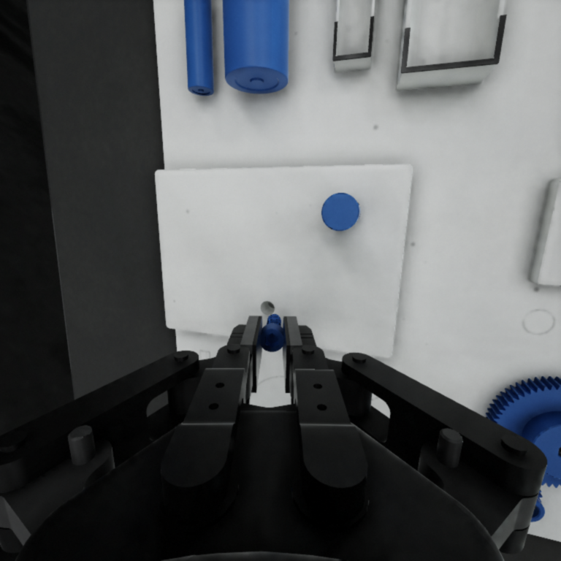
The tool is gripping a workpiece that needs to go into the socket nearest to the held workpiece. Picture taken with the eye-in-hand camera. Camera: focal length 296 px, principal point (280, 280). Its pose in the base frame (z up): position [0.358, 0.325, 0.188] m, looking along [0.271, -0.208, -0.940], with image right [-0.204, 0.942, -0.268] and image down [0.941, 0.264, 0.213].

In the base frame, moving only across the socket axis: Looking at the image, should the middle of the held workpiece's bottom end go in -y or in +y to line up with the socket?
-y

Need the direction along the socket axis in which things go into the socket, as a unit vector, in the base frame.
[0.00, 0.00, -1.00]

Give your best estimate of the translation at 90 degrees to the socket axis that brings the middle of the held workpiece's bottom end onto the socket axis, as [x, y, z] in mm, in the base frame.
[-2.4, -7.9, 0.0]

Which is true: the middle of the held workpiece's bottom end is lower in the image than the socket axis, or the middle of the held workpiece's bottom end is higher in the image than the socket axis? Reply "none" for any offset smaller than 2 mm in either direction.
Lower

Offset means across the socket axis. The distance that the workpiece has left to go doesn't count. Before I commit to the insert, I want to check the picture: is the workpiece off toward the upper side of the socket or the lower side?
It's off toward the lower side in the picture.

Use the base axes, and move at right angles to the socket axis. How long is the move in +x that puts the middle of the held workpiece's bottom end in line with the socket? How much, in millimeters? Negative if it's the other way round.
-2

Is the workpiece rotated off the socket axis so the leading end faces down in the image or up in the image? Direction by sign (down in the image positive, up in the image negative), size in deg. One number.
0

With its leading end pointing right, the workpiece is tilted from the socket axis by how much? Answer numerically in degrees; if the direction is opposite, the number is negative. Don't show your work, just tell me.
-14
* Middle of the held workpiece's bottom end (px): (274, 320)
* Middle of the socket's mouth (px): (267, 308)
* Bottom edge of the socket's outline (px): (267, 315)
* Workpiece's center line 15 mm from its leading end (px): (273, 330)
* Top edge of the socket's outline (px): (267, 301)
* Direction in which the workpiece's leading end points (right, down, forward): [0.02, -0.23, 0.97]
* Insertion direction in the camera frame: [0.27, -0.21, 0.94]
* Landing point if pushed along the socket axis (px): (278, 315)
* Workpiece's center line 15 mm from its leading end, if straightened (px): (266, 329)
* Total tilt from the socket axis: 14°
